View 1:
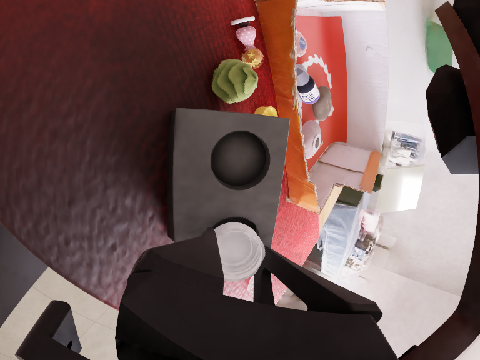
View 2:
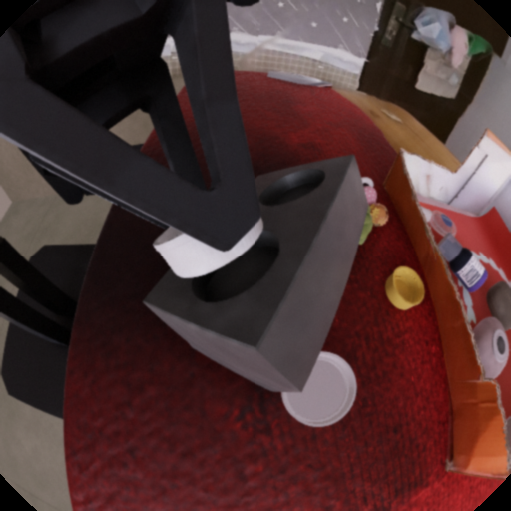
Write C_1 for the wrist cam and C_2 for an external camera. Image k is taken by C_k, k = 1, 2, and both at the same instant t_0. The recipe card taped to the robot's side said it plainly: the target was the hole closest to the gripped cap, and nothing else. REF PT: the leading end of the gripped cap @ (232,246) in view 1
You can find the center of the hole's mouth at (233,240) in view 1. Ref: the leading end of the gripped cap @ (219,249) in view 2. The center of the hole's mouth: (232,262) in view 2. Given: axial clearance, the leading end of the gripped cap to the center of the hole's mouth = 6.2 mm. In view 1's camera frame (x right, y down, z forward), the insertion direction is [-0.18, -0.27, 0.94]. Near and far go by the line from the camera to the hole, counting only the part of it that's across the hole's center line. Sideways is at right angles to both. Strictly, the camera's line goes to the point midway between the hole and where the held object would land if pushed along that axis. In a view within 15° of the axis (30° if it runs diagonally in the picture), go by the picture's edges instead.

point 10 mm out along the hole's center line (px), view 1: (236,249)

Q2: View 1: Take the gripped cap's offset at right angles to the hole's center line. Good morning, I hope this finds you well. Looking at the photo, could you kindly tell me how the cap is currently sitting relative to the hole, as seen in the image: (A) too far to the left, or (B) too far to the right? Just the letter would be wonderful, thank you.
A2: A

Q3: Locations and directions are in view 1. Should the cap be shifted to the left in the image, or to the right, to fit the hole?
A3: It should be shifted to the right.

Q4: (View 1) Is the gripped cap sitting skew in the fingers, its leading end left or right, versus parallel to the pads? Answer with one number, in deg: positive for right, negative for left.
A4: 0
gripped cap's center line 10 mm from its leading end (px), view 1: (234,253)
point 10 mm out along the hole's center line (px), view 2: (217,239)

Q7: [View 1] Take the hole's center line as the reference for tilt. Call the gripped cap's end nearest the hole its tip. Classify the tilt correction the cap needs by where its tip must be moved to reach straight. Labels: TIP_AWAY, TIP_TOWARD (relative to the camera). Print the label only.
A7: TIP_TOWARD

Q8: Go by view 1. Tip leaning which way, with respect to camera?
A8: Away from the camera.
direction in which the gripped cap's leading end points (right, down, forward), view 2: [0.43, 0.81, 0.39]
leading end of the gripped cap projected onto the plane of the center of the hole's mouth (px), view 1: (231,241)
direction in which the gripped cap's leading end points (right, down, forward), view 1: [-0.12, -0.13, 0.98]
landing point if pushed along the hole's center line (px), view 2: (229,262)

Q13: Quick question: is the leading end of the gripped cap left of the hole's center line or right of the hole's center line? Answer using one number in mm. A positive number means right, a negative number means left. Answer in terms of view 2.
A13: -1

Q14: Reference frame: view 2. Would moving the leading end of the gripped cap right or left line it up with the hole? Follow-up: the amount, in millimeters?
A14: right, 1 mm
